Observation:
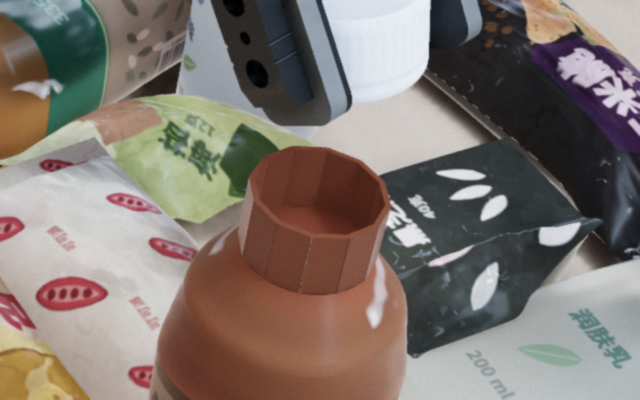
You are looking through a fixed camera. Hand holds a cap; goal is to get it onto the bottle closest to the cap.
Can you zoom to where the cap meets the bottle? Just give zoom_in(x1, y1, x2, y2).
zoom_in(180, 0, 560, 380)
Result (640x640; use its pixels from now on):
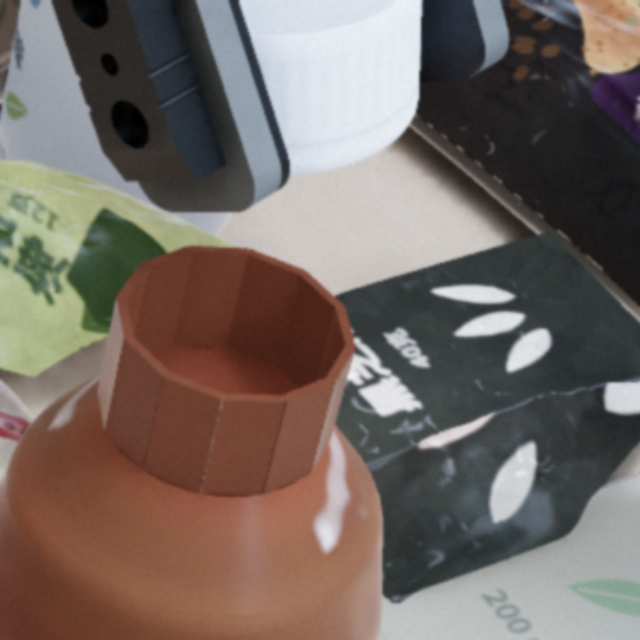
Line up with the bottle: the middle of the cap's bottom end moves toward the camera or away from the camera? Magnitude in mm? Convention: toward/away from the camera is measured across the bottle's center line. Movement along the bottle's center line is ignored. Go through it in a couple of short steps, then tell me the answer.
Bottom at [273, 105], bottle at [236, 321]
Gap along the axis ≈ 26.9 mm
Pushed straight on, it lands at [237, 259]
Its miss has a component of 60.6 px away from the camera
Scale that way ≈ 4.5 px/mm
Offset = 60.6 / 4.5 = 13.5 mm
So: Toward, 13.5 mm
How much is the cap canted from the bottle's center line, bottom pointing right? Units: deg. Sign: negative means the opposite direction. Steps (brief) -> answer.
Bottom at [273, 105]
10 mm back along its center line: [273, 39]
If it were straight, that would be at [287, 44]
The difference has a component of 14.6 px left
At about 7.59 px/mm, that's 14.6 / 7.59 = 1.9 mm
Its top leans asin(1.9 / 10) = 11° that way, so its bottom points right
So: 11
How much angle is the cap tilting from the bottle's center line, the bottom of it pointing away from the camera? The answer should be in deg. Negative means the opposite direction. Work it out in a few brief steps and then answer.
If it were straight, the cap would be seen about 55° from end-on
It's seen about 60° from end-on
Its top leans 60 - 55 = 5° away from the camera, so its bottom points toward the camera
So: -5
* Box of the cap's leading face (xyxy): [130, 35, 417, 180]
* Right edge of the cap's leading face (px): [417, 114]
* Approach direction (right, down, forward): [-0.18, 0.75, 0.63]
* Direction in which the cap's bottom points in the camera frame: [0.00, 0.82, 0.57]
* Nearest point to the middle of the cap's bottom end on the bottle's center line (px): [273, 165]
